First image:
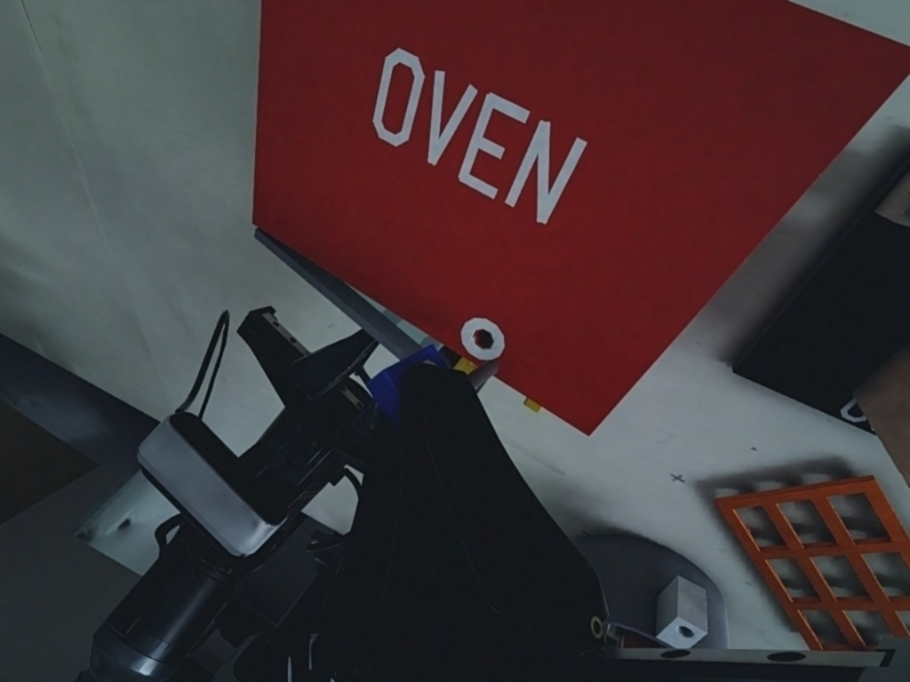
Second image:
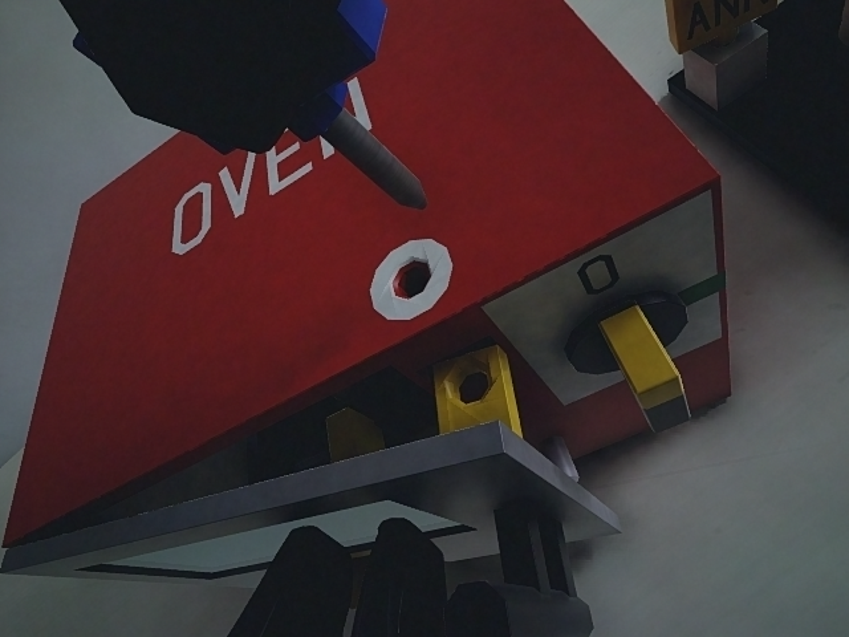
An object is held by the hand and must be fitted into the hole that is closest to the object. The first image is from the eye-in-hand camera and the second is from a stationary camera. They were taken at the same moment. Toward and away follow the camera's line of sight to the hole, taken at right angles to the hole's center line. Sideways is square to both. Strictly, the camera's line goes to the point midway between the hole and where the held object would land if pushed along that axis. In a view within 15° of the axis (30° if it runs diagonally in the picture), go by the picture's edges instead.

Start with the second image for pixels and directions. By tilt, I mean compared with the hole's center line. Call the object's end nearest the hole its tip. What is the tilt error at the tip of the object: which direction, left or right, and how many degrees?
Right, 7°
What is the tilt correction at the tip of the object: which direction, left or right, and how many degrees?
Left, 7°
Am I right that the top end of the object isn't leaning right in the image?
Yes
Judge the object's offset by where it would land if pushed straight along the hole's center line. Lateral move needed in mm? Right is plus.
-12.0 mm
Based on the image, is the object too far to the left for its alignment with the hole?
No
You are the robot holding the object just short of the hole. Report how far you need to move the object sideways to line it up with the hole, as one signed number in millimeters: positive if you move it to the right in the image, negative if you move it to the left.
-12.0 mm
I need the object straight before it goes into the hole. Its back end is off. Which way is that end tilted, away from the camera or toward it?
Away from the camera.
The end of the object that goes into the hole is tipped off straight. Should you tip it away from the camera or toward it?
away
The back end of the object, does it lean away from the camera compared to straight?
Yes
